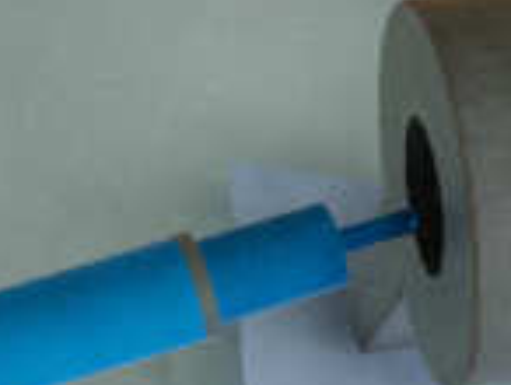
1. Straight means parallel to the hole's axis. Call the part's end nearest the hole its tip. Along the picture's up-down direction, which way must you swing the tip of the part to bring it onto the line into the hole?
Downward
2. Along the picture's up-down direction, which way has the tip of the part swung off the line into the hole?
Upward
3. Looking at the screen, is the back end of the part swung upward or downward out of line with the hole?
downward
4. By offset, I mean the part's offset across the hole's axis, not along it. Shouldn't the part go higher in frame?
Yes
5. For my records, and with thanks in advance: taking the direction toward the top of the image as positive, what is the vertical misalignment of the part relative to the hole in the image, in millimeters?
-2.1 mm
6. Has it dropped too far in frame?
Yes
